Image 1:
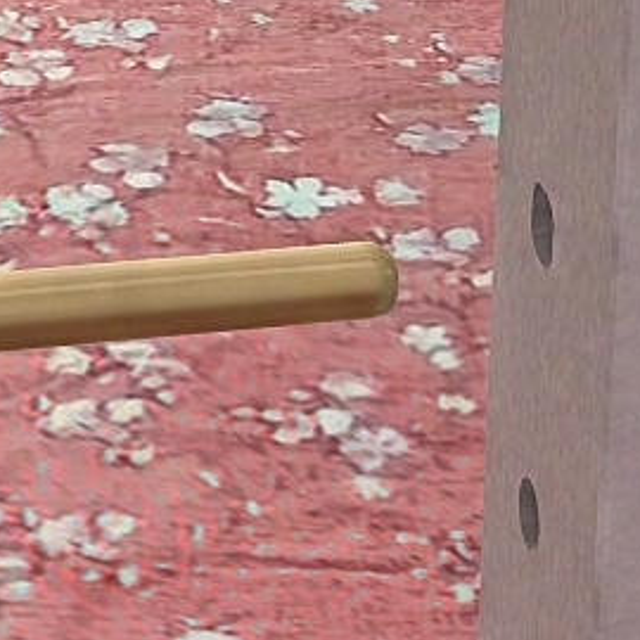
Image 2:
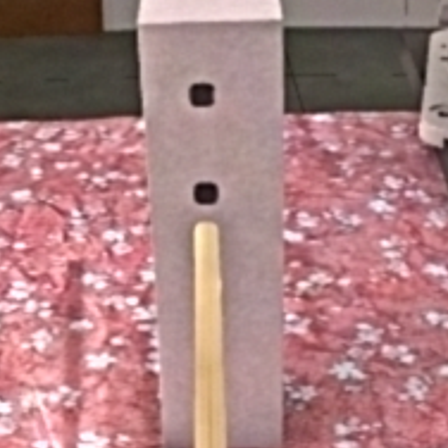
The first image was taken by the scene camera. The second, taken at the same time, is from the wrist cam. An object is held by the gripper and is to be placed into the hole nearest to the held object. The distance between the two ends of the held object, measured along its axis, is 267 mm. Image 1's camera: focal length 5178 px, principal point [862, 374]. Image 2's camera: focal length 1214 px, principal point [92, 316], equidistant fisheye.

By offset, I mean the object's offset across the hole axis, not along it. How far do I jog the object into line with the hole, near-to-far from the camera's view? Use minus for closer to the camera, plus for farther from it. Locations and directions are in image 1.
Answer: -1.8 mm
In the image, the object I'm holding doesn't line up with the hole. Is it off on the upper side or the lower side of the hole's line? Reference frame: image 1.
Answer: lower
